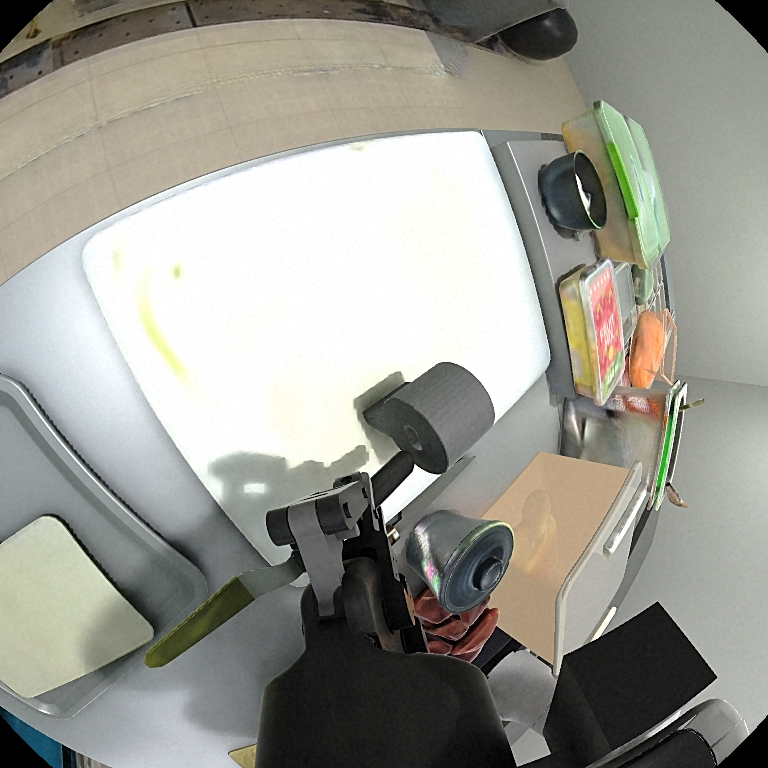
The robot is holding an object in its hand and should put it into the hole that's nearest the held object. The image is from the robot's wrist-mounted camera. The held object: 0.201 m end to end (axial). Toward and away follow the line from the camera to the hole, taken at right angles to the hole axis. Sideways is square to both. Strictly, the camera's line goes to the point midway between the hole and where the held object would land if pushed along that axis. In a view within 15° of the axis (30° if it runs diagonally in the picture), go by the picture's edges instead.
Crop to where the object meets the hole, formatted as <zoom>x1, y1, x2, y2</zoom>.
<zoom>340, 410, 440, 510</zoom>
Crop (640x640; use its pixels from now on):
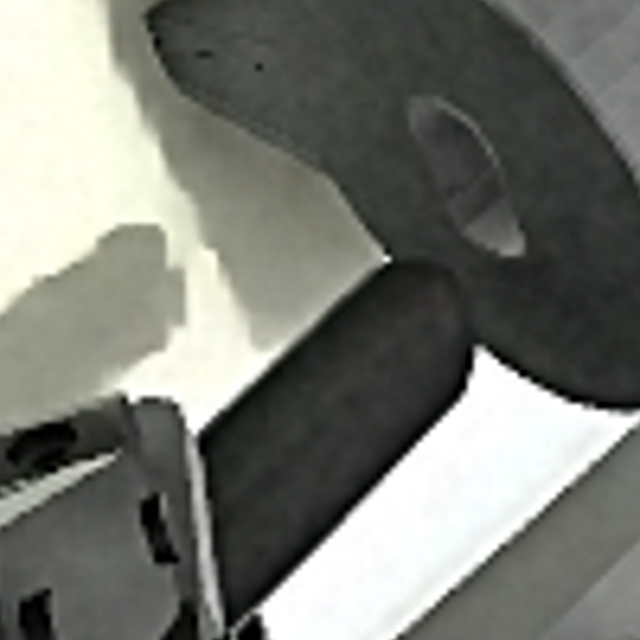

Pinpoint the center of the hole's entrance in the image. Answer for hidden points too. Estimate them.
x=467, y=181

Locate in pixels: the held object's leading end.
x=446, y=303

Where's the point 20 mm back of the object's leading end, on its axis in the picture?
x=332, y=417

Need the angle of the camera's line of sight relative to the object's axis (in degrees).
52°

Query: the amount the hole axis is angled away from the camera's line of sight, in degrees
65°

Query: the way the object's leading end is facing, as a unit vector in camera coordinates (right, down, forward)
[0.60, -0.43, 0.67]

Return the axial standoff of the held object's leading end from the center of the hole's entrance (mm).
6.3 mm

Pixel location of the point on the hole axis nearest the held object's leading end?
x=423, y=217

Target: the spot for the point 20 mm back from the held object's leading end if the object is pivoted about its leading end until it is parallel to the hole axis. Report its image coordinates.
x=304, y=419

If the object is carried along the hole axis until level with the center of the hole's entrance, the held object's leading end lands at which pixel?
x=489, y=268

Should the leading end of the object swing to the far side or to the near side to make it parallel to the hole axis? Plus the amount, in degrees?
near side, 15°

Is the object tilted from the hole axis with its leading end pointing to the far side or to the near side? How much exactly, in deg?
far side, 15°

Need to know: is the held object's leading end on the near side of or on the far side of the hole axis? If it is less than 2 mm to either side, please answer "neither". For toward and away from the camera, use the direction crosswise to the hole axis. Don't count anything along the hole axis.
far side

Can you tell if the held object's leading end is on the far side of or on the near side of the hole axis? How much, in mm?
far side, 9.7 mm
